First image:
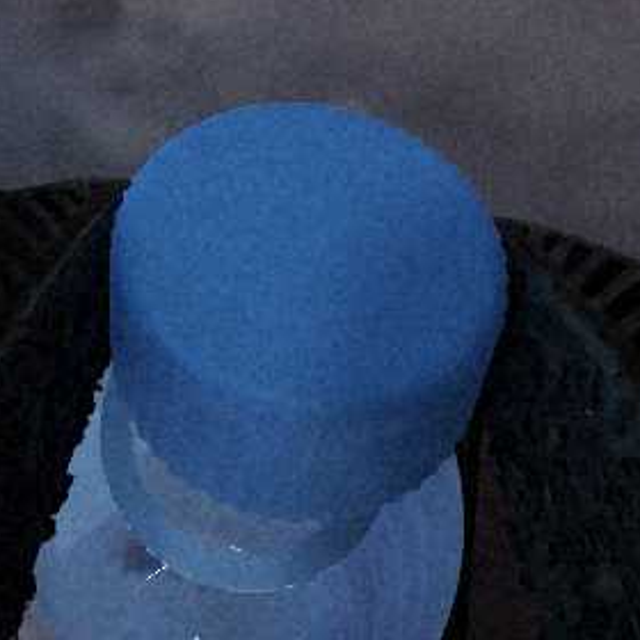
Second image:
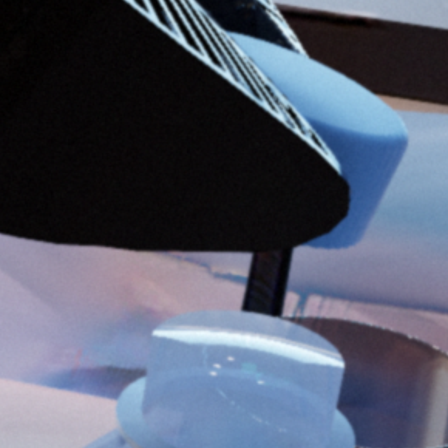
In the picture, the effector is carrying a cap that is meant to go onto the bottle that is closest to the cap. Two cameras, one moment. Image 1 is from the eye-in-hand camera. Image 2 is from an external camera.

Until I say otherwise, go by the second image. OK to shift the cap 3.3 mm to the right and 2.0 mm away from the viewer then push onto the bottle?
No. Tilt the cap's rear end 14° to the left, pivoting on its bottom. Then make that move, and guide it straight on.
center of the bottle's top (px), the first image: [255, 392]
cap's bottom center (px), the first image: [293, 343]
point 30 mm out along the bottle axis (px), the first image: [282, 263]
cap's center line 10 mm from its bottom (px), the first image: [306, 265]
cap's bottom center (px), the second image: [249, 186]
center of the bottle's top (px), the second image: [247, 351]
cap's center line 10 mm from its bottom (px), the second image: [282, 111]
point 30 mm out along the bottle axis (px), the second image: [287, 127]
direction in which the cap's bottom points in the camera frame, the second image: [-0.35, 0.81, 0.48]
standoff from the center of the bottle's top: 22.6 mm
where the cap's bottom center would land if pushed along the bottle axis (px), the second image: [221, 353]
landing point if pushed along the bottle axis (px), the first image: [271, 429]
